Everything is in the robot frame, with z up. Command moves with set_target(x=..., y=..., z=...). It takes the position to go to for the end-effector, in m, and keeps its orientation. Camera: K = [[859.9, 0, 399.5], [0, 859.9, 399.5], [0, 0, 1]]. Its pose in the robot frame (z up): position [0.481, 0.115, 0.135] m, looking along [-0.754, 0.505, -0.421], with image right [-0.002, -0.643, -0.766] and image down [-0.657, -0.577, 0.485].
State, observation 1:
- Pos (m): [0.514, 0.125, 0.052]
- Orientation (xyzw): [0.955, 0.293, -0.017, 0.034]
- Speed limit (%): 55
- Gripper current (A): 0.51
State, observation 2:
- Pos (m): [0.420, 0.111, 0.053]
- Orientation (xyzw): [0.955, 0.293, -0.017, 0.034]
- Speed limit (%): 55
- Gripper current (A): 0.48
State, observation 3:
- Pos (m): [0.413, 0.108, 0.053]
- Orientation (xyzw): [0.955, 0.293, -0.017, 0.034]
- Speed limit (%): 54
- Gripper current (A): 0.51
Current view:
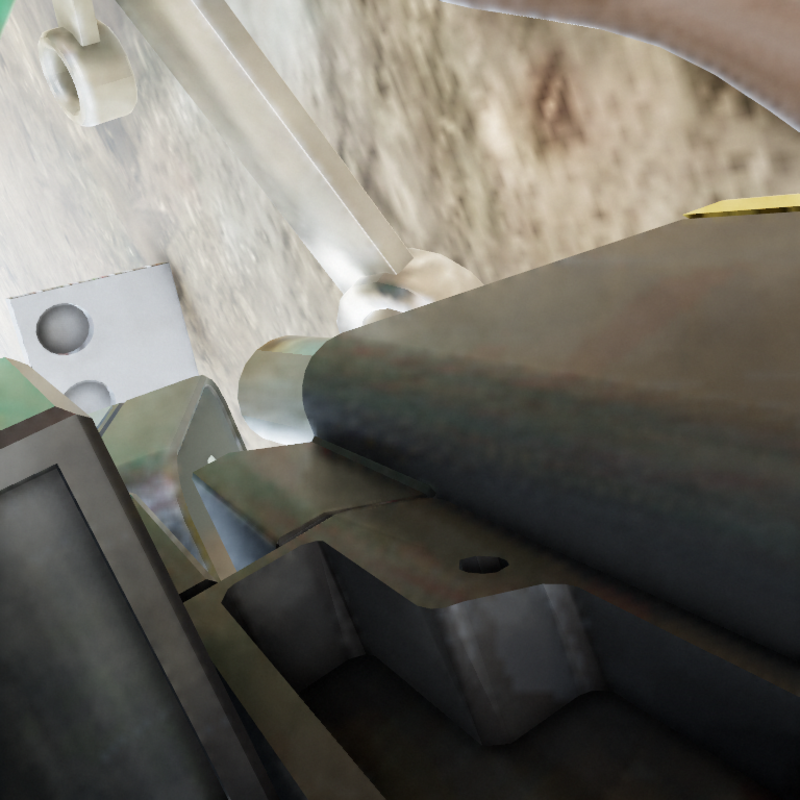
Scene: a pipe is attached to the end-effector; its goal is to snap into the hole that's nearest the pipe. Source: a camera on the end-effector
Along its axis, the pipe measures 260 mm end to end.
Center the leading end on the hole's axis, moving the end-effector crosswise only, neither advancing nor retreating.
set_target(x=0.414, y=0.109, z=0.049)
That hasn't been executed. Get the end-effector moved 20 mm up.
set_target(x=0.413, y=0.108, z=0.073)
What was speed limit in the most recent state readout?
54%
